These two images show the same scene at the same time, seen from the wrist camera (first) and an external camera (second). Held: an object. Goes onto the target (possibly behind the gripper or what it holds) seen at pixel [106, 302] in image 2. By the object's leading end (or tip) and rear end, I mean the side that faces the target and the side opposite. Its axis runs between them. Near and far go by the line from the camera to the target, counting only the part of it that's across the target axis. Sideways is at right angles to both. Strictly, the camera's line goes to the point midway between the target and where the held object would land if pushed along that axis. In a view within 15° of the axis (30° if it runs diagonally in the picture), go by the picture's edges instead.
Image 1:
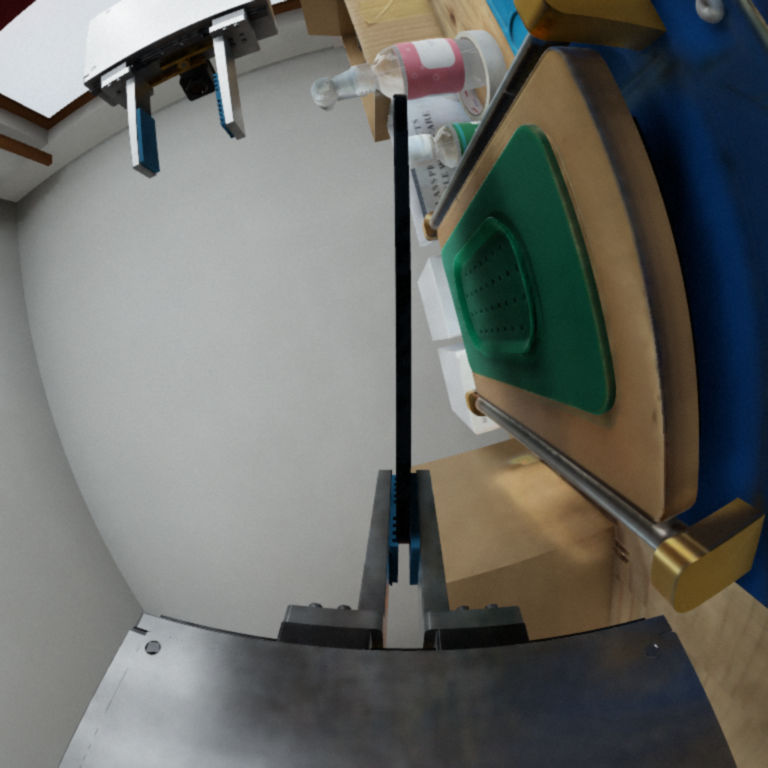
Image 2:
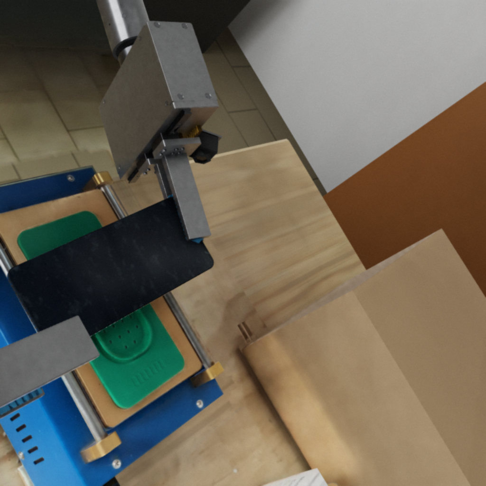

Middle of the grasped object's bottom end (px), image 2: (118, 269)
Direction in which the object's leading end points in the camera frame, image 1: [1.00, 0.00, -0.05]
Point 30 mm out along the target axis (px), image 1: (419, 311)
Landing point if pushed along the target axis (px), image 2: (98, 286)
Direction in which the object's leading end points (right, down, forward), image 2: [-0.48, 0.32, 0.82]
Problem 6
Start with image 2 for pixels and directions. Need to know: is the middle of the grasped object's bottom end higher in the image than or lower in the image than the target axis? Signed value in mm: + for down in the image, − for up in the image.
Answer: -14.7
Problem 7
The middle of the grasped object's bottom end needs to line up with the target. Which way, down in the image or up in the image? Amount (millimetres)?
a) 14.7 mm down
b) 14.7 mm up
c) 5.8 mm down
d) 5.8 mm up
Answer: a
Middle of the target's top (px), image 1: (482, 296)
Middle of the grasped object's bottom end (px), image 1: (409, 316)
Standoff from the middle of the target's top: 36.1 mm
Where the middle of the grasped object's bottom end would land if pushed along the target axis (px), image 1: (493, 296)
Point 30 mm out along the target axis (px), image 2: (123, 288)
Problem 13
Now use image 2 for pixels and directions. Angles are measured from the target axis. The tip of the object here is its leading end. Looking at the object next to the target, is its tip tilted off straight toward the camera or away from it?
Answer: Its tip is tilted off away from the camera.
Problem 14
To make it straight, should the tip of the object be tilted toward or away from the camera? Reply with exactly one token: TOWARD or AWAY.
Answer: TOWARD
